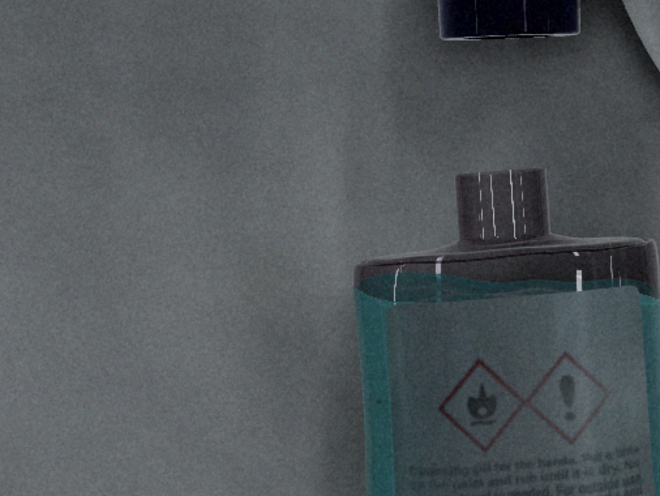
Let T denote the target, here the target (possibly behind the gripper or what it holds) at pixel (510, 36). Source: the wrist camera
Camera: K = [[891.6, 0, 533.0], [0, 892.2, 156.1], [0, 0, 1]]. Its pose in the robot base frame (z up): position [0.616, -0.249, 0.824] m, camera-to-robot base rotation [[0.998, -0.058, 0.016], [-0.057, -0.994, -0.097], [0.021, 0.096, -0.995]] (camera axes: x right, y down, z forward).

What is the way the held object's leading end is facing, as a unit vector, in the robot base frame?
[-0.02, 0.99, -0.15]
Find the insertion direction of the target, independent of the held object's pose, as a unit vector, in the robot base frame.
[0.00, 1.00, 0.00]
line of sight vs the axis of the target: 88°
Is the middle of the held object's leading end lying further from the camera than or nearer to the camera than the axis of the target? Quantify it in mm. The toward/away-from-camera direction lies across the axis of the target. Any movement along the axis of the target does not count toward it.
Can't tell exactly from this view: probably between 11.0 mm nearer and 10.0 mm further. I'd look again from closer, or from another side.
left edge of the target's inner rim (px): (462, 38)
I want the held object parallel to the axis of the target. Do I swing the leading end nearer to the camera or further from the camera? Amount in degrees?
8° nearer
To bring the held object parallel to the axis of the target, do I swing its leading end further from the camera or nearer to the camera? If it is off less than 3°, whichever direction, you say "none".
nearer
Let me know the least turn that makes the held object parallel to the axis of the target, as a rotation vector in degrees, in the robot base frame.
[8, 0, -1]
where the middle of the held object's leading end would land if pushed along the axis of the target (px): (492, 37)
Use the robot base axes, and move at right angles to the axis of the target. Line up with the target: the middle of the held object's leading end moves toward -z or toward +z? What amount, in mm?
Hard to tell from this view: somewhere between 10.0 mm -z and 11.0 mm +z. A closer look or another angle would help.
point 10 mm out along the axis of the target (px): (514, 99)
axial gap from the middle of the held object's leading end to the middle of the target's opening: 21.9 mm
